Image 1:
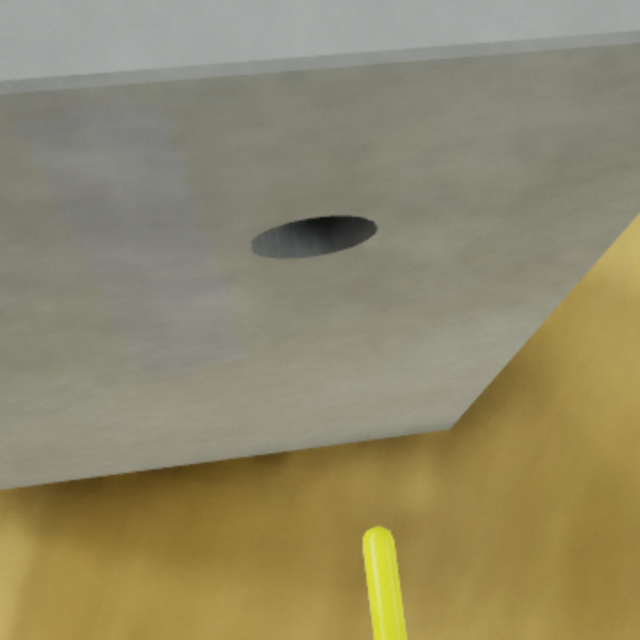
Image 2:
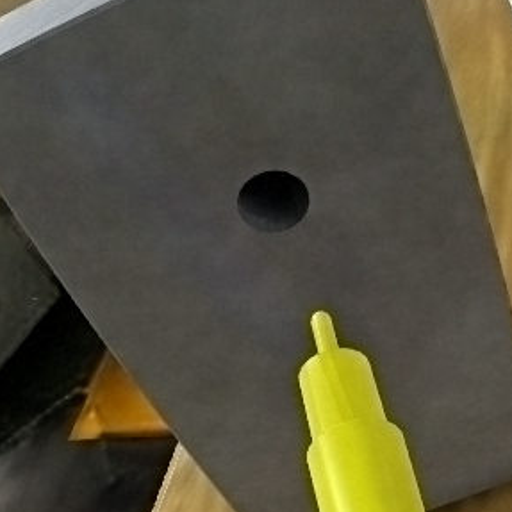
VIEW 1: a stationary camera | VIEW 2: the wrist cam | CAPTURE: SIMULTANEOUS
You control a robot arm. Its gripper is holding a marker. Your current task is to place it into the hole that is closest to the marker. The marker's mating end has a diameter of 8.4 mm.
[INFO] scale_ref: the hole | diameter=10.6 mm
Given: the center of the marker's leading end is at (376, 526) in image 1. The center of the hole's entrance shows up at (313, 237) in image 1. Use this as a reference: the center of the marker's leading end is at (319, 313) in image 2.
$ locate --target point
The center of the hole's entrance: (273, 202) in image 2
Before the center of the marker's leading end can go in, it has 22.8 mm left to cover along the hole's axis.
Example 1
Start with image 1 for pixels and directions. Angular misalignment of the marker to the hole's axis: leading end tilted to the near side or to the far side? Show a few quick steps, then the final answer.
If it were straight, the marker would be seen about 82° from end-on
It's seen about 88° from end-on
Its tail end leans 88 - 82 = 6° to the far side, so its leading end points to the near side
So: near side
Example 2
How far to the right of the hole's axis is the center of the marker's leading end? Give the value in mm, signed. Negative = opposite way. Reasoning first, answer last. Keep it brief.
Leading end at (376, 526), hole at (313, 237)
Gap along the axis ≈ 22.8 mm
Pushed straight in, it lands at (335, 249)
Its miss has a component of 19.7 px right
Scale that way ≈ 12.11 px/mm
Offset = 19.7 / 12.11 = 1.6 mm
So: +1.6
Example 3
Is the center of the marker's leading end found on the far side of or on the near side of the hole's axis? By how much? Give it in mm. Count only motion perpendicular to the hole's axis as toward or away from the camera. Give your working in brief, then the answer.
Image 1: leading end at (376, 526), hole at (313, 237)
Image 2: leading end at (319, 313), hole at (273, 202)
Let g be the gap along the axis, d the offset away from image 1's camera, and s the offset to the right in image 1
s ≈ 1.6 mm
In image 1 it looks 23.1 mm out along the axis: 0.96 g + 0.29 d = 23.1
In image 2 it looks 14.7 mm out along the axis: 0.53 g + 0.78 d - 0.34 s = 14.7
Solving: g = 22.8 mm, d = 4.0 mm
So: far side, 4.0 mm
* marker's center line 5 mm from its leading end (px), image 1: (384, 592)
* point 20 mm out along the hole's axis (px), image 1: (348, 484)
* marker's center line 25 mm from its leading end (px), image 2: (363, 482)
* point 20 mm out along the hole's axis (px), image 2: (288, 285)
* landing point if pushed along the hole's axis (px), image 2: (297, 216)
